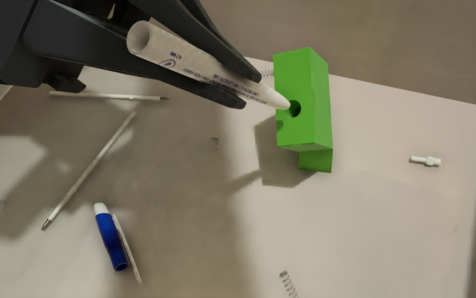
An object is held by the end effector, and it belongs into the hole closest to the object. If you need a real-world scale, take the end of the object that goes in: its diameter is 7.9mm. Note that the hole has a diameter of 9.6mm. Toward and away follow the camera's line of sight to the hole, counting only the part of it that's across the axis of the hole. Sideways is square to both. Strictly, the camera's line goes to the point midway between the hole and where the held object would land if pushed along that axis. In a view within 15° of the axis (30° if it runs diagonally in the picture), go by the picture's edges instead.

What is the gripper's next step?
Tilt the object's rear end 3° nearer to the camera, pivoting on its leading end. Shift the object 1.8 mm further from the camera. Then guide it straight in.
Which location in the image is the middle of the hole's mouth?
[292, 108]
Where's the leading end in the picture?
[286, 105]
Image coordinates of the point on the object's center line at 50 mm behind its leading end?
[236, 82]
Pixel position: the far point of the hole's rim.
[285, 105]
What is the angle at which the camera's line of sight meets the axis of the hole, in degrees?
23°
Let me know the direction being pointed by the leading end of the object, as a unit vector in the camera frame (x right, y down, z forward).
[0.51, 0.10, 0.86]
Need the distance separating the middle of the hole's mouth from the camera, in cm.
22.7 cm
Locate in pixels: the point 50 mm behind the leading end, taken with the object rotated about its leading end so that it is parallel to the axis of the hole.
[241, 83]
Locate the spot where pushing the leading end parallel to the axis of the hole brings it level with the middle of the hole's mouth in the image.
[295, 109]
